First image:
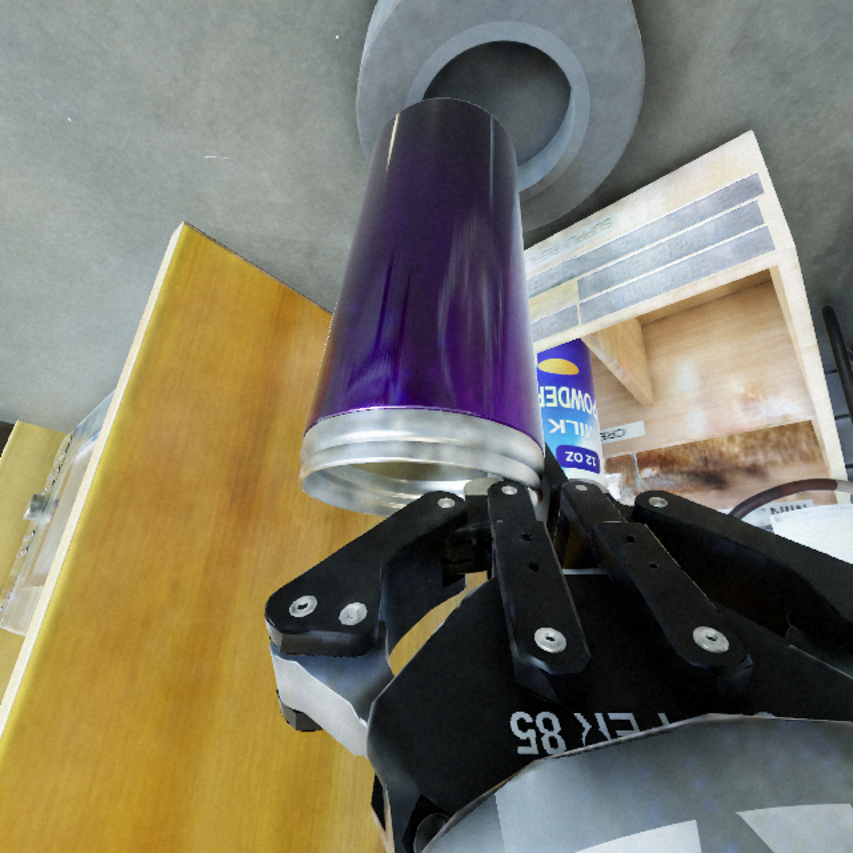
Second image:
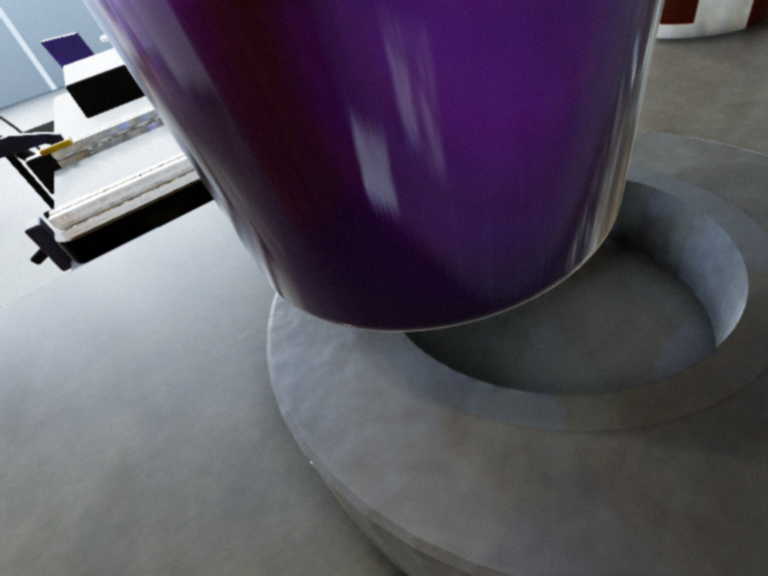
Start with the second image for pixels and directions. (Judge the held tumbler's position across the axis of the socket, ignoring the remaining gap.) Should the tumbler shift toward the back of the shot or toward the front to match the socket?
Toward the back
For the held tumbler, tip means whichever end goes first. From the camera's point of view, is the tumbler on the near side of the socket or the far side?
The near side.
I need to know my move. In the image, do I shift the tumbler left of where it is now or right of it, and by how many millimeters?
Right of it, 23.0 mm
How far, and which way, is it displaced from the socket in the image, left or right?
23.0 mm left
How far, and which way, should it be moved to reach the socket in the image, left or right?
23.0 mm right
